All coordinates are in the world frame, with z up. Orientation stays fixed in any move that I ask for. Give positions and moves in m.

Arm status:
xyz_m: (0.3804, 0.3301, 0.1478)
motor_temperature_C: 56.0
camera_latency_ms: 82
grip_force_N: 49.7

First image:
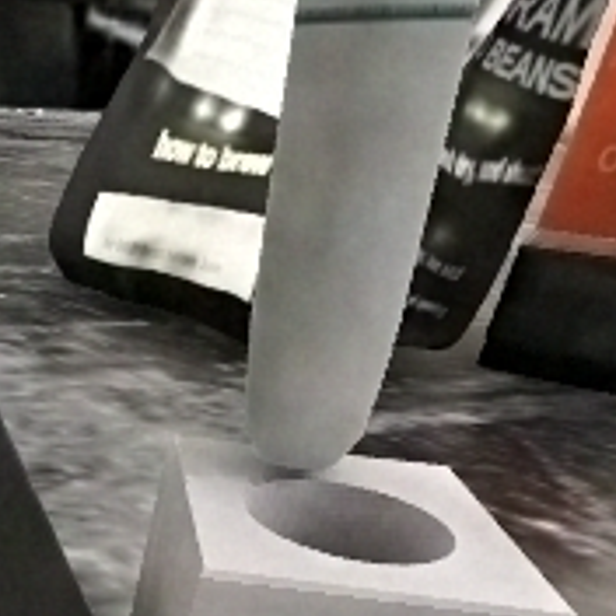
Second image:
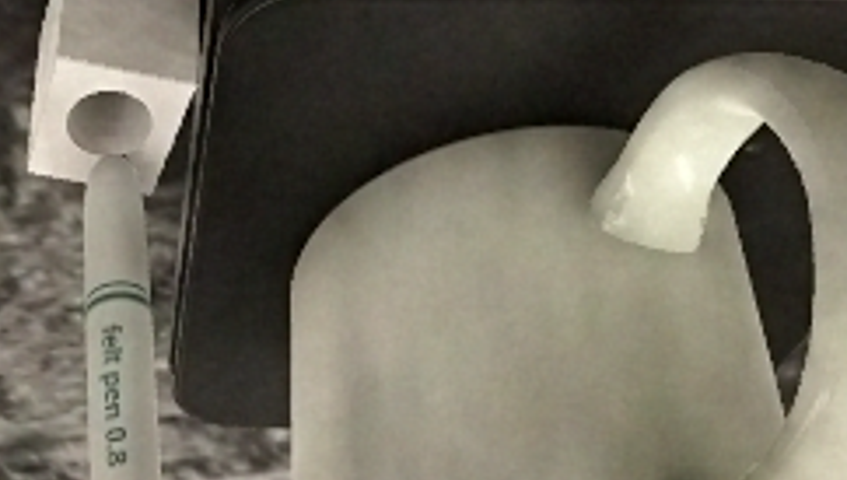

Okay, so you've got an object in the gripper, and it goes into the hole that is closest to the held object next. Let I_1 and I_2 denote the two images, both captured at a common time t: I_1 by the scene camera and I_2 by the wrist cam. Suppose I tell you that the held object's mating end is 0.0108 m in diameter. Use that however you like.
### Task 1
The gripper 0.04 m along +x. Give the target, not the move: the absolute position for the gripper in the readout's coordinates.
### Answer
(0.4204, 0.3301, 0.1478)
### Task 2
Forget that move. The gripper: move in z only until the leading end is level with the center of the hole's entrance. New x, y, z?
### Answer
(0.3804, 0.3301, 0.1468)
